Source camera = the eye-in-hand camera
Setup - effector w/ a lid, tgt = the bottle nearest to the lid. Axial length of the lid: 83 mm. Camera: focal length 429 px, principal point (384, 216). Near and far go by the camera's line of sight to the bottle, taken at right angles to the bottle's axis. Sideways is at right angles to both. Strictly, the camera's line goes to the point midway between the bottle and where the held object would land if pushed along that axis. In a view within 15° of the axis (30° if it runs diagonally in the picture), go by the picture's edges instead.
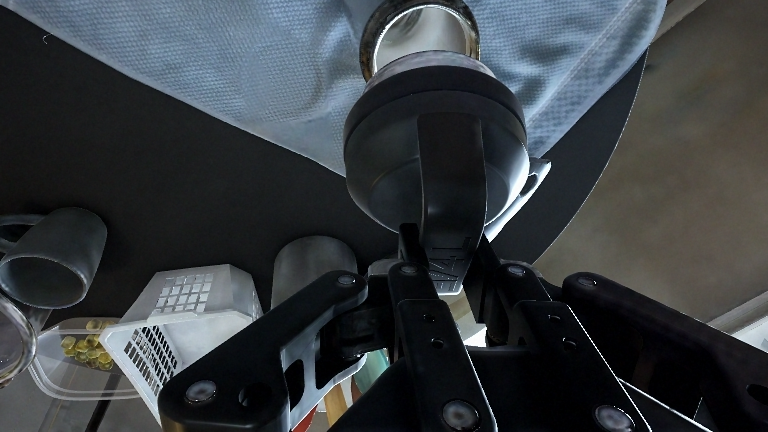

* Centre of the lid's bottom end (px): (429, 113)
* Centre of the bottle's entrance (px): (426, 63)
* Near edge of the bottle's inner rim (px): (398, 16)
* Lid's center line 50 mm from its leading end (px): (437, 197)
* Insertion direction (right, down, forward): [-0.15, -0.61, 0.78]
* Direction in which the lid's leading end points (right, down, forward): [0.00, -0.82, 0.58]
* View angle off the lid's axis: 42°
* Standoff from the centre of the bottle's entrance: 96.5 mm
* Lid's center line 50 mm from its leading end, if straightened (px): (460, 170)
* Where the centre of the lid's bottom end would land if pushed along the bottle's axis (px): (394, 49)

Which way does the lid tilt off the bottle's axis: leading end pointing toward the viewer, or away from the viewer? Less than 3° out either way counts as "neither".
Toward

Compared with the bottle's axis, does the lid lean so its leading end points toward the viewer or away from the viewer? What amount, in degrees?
Toward, 9°

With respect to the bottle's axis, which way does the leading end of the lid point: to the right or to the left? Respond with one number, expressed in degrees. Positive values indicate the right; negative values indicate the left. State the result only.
16

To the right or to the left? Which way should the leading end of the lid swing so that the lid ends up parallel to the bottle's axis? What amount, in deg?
Left, 16°

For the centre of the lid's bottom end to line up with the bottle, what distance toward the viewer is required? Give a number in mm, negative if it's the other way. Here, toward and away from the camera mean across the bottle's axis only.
-20.1

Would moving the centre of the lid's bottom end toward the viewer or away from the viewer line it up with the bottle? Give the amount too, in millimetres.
Away, 20.1 mm
